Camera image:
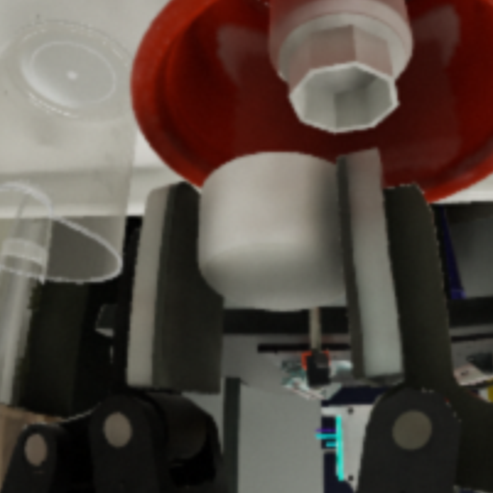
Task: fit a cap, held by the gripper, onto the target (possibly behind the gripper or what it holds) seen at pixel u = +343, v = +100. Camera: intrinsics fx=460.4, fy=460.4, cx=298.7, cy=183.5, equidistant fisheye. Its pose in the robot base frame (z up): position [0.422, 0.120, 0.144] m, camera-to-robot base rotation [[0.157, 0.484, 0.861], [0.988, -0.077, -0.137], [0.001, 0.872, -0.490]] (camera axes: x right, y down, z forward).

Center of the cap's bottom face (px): (282,206)
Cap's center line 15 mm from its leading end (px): (279,275)
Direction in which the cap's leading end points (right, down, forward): [0.01, -0.79, 0.61]
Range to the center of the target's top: 10.9 cm
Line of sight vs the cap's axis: 55°
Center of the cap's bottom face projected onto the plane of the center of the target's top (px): (284,91)
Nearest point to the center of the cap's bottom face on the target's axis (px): (351,213)

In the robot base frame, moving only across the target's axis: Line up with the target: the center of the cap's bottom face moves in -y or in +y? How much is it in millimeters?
+y, 13.2 mm

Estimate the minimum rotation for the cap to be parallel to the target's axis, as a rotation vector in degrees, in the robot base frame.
[1, 8, 0]

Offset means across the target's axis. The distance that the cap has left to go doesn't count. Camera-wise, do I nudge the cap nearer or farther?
farther

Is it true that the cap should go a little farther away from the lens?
Yes

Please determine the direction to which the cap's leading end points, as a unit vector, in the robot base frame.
[0.15, -0.01, -0.99]

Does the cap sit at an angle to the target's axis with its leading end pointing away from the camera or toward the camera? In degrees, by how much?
Away, 8°

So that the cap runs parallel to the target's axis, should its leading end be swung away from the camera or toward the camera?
Toward

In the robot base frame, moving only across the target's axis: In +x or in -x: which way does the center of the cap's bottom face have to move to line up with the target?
+x
